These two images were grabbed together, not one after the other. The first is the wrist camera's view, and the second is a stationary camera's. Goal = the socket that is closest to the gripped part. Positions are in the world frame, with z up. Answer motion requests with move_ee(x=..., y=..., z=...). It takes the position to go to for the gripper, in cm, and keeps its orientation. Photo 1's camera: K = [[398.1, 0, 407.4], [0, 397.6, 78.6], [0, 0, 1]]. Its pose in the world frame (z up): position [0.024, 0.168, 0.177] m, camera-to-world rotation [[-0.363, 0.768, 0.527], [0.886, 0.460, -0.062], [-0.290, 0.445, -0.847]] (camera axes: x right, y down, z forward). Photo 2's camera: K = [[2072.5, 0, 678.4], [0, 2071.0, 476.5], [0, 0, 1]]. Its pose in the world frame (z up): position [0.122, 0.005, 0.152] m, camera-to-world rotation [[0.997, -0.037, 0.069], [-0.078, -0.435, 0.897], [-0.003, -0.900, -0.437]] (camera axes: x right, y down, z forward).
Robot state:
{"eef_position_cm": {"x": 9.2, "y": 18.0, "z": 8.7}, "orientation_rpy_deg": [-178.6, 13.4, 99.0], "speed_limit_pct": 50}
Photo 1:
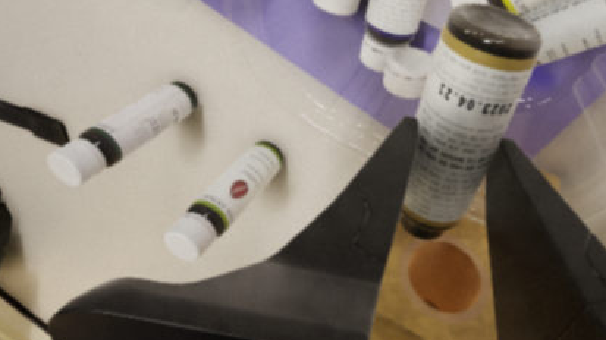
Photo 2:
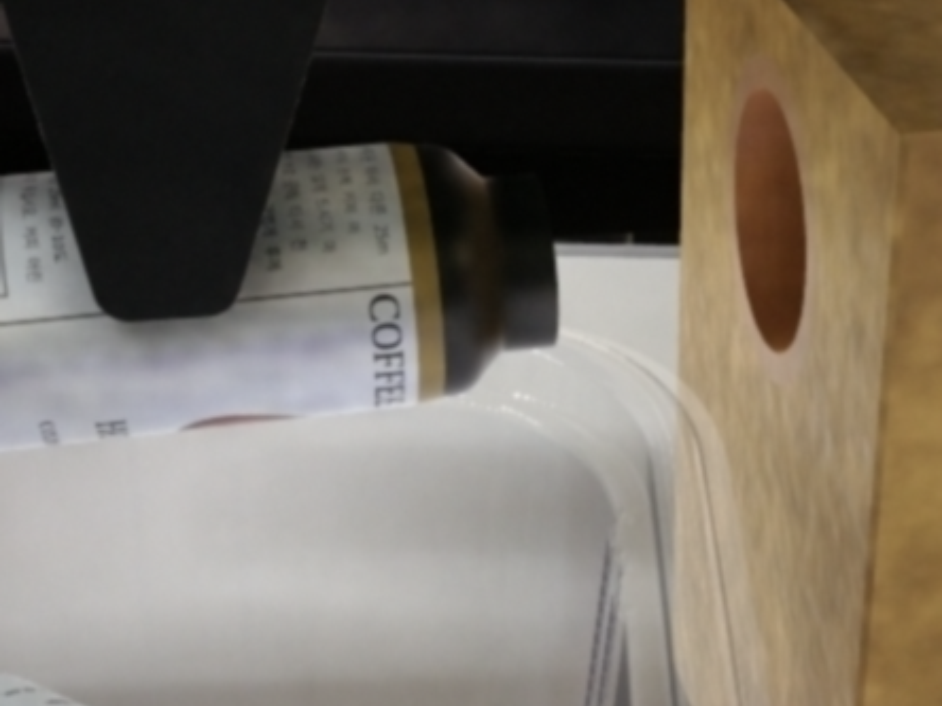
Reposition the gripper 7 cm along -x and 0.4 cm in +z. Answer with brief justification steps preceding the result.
Now at {"x": 9.2, "y": 18.0, "z": 8.7}
Move by {"x": -7.0, "y": 0.0, "z": 0.4}
x: 9.2 - 7.0 = 2.2
y: 18.0 + 0.0 = 18.0
z: 8.7 + 0.4 = 9.1
Final answer: move_ee(x=2.2, y=18.0, z=9.1)
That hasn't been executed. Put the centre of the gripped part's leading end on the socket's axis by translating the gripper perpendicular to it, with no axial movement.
move_ee(x=9.0, y=19.4, z=8.4)
